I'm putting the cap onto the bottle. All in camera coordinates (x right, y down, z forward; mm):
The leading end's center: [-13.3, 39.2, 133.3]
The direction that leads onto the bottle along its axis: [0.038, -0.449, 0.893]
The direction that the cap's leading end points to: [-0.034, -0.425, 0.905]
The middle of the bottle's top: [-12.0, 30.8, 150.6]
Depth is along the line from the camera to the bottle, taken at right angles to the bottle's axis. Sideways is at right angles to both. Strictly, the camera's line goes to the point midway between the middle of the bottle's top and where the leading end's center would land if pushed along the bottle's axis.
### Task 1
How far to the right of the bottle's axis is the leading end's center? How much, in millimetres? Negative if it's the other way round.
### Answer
-0.6

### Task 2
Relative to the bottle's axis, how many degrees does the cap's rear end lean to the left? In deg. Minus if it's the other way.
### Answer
-4

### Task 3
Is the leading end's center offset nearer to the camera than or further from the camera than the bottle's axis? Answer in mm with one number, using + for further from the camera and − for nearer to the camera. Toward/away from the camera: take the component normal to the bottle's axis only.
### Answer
-0.2

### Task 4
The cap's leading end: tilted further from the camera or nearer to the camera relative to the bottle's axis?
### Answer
further
